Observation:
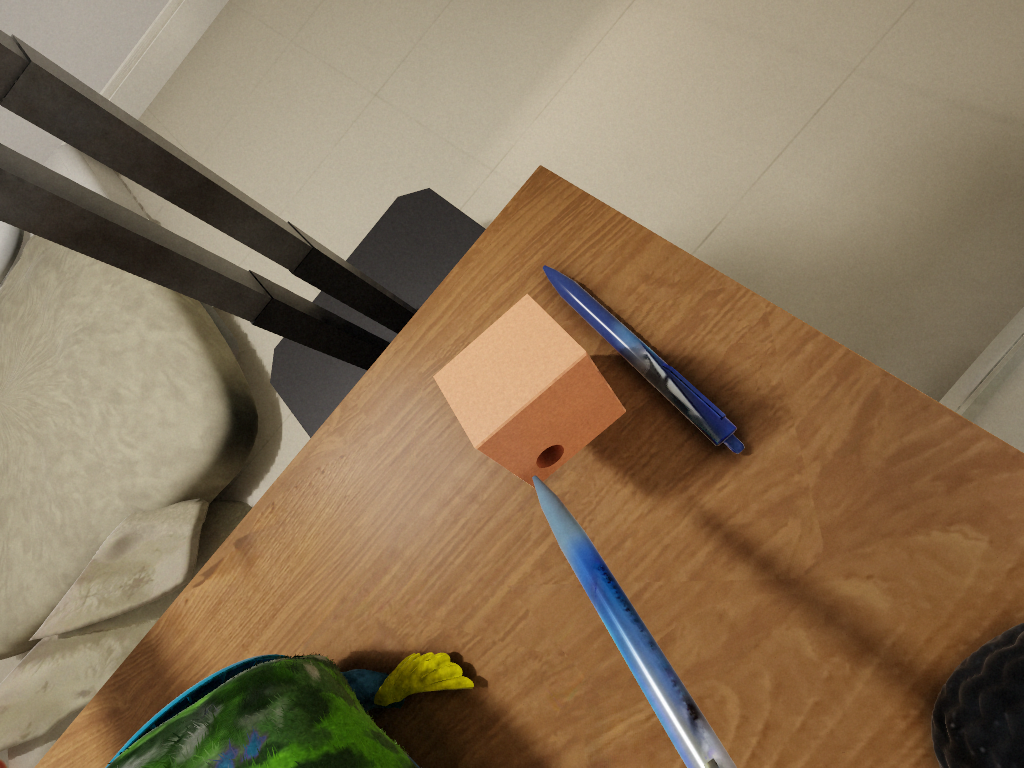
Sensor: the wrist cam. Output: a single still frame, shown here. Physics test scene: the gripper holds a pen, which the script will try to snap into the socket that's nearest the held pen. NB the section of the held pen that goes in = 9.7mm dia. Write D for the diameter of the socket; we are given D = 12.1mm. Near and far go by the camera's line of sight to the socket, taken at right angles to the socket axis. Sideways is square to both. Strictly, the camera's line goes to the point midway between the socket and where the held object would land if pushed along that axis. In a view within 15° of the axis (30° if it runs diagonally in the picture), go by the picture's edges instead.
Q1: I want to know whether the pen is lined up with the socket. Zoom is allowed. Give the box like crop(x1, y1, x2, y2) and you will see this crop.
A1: crop(460, 420, 610, 570)
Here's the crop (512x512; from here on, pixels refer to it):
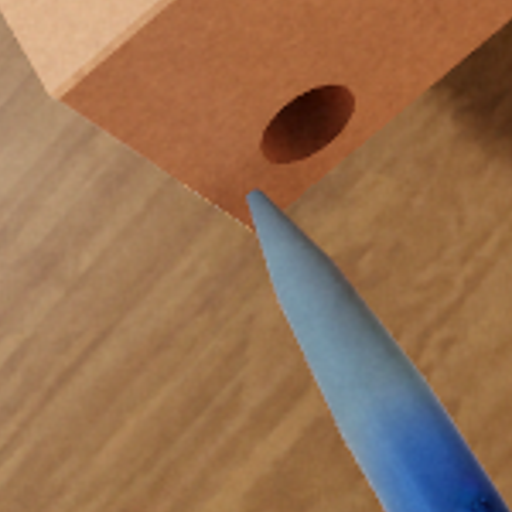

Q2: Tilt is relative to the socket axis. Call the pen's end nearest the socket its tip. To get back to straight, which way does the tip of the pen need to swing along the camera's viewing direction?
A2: Toward the camera

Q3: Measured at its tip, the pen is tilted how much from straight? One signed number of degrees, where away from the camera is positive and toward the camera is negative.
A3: +7°

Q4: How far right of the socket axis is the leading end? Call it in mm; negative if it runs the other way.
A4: -9

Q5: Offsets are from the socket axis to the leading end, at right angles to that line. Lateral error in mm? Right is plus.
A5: -9 mm

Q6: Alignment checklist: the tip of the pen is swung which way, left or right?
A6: right

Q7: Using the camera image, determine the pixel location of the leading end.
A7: [254, 195]

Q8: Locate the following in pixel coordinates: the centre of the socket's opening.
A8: [308, 124]

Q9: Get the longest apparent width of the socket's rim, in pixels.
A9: 110

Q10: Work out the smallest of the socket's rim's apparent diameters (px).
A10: 57

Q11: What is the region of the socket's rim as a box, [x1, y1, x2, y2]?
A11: [260, 84, 354, 164]

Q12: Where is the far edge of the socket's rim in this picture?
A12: [323, 148]

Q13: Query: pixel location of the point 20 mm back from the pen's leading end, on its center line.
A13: [338, 333]

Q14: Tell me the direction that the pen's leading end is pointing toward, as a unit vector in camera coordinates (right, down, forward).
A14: [-0.39, -0.55, 0.74]

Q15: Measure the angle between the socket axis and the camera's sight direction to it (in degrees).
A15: 59

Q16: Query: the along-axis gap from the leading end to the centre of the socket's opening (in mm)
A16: 3

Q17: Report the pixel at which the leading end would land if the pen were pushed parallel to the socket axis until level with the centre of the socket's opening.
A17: [243, 178]
